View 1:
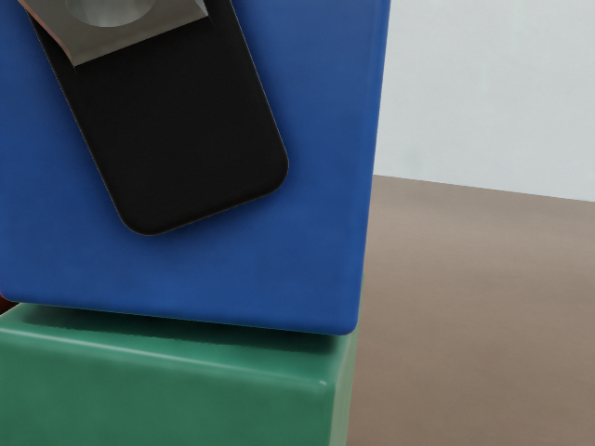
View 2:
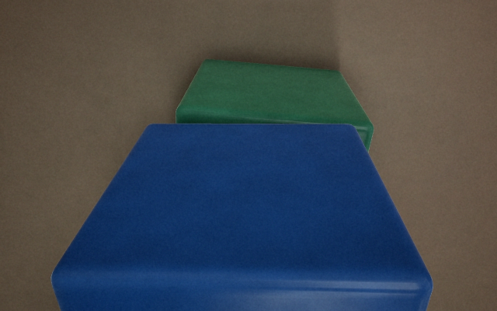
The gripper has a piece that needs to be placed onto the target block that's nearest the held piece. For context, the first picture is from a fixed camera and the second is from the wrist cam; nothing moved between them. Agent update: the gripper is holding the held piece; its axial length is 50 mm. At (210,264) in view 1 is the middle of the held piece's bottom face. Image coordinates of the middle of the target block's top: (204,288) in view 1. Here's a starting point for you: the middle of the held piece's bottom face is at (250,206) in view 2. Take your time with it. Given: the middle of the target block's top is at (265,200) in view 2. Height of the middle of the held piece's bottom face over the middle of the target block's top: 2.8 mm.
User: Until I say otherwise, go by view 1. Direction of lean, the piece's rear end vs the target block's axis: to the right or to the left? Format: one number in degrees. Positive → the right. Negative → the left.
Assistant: 0

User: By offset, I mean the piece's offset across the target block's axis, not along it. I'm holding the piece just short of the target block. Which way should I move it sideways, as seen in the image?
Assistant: Left.

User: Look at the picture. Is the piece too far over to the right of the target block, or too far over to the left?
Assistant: right

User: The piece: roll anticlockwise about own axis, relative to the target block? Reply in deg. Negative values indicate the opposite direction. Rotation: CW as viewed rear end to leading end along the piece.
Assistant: 5

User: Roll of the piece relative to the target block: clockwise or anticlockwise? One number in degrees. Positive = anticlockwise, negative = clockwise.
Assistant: 5

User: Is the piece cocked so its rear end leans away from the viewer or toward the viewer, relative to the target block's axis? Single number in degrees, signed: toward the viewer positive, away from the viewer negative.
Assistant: 0

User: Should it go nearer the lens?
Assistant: Yes

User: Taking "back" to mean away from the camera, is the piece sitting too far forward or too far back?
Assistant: too far back
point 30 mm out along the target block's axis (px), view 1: (212,105)
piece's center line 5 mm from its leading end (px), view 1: (211,236)
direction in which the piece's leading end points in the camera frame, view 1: [-0.07, 0.96, 0.26]
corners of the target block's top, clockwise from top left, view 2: (174,108), (377,125), (339,275), (176,261)
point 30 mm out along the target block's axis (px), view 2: (266,284)
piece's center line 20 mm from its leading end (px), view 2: (248,260)
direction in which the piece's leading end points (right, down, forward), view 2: [0.03, -0.47, 0.88]
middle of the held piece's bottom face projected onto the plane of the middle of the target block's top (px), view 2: (251,200)
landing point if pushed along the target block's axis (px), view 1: (209,280)

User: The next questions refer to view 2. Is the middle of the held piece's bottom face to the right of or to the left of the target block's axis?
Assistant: left
